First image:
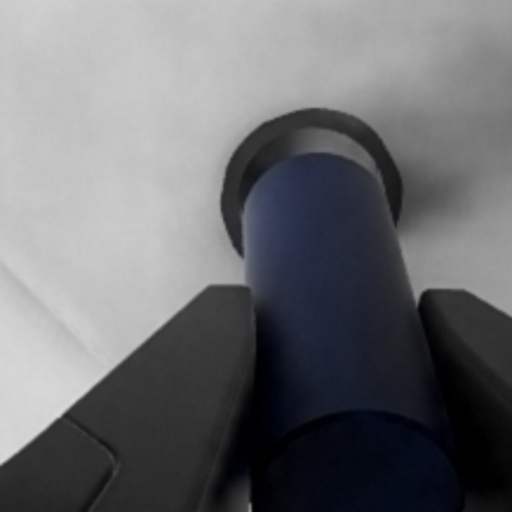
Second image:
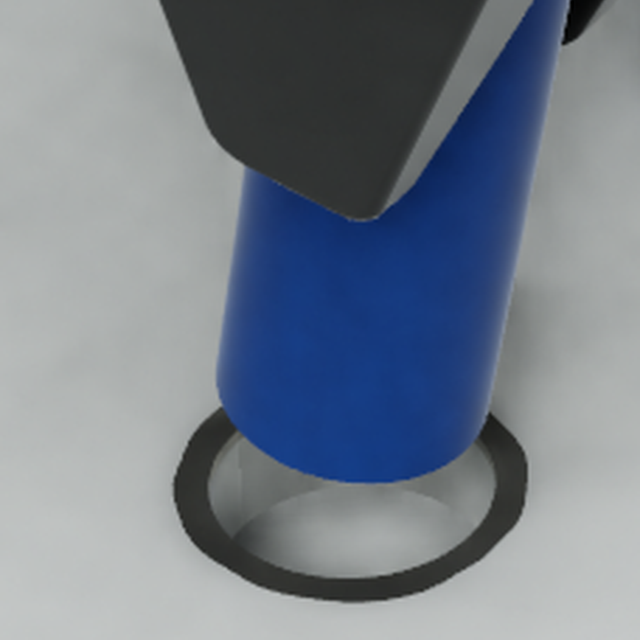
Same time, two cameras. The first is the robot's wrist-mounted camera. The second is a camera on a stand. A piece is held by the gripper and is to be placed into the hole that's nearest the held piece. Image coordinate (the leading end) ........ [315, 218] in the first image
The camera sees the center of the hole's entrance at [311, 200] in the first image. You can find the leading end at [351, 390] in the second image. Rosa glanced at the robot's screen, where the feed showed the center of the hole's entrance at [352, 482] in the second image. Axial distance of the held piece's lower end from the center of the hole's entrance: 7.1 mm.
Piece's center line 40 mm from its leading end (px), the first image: [347, 432]
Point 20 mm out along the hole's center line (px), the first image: [323, 250]
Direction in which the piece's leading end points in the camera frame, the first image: [-0.01, -0.45, 0.89]
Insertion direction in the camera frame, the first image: [0.00, -0.28, 0.96]
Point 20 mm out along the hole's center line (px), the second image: [340, 215]
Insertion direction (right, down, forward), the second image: [0.03, 0.79, 0.61]
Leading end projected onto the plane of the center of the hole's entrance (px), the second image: [355, 482]
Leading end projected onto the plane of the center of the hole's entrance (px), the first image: [311, 202]
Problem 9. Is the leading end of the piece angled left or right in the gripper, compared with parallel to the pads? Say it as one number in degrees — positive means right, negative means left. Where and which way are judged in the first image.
0
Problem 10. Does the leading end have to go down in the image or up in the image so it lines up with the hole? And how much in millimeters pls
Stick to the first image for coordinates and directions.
Up, 0.2 mm
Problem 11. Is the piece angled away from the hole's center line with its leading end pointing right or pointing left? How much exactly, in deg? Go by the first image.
0°
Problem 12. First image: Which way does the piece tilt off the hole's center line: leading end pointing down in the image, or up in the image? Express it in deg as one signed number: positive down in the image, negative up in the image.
-10
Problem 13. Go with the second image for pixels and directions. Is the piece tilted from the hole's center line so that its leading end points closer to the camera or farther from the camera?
Farther
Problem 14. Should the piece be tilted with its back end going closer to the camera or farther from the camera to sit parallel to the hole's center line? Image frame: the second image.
Farther
